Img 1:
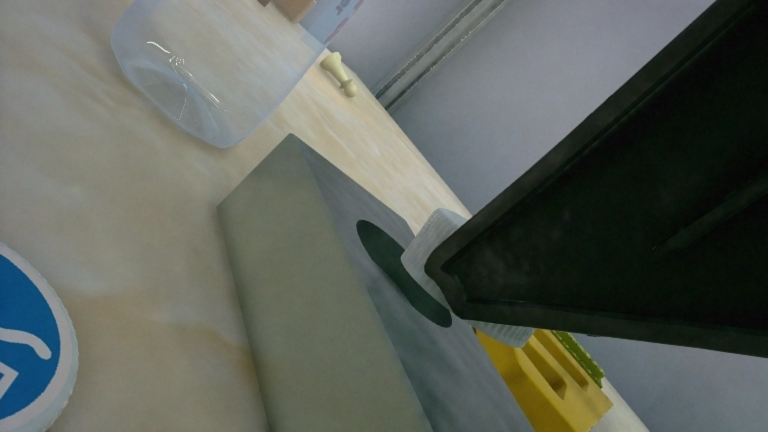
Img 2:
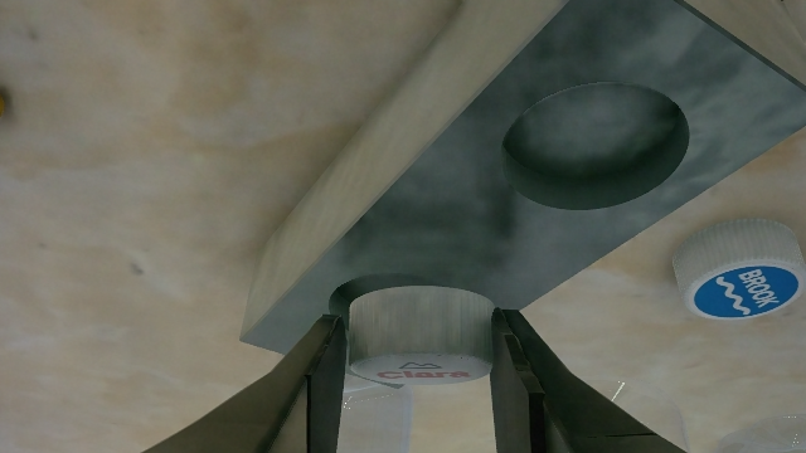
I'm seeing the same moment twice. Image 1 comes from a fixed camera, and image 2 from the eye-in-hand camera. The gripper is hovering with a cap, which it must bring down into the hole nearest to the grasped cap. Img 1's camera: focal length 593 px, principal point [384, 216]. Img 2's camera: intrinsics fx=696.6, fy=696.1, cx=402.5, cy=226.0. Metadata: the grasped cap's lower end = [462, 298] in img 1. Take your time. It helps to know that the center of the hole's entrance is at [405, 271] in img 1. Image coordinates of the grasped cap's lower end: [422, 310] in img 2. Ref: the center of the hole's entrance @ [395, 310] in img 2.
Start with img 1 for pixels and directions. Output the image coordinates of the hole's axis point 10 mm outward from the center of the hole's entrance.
[438, 242]
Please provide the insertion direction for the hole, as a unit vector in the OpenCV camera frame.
[-0.72, 0.66, 0.21]
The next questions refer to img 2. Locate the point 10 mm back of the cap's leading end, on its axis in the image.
[422, 356]
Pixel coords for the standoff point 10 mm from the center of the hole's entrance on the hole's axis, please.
[392, 348]
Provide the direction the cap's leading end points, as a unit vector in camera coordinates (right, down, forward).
[0.01, -0.91, 0.41]
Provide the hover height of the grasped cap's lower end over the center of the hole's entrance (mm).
7
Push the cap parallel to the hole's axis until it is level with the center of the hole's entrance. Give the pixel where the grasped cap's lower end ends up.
[422, 280]
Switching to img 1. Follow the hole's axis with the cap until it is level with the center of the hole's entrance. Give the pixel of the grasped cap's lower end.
[435, 321]
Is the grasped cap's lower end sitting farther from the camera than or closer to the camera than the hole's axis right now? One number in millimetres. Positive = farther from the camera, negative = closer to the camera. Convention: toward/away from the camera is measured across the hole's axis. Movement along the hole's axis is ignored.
-8
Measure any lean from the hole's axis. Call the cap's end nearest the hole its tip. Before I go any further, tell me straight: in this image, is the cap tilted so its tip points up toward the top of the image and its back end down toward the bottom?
No
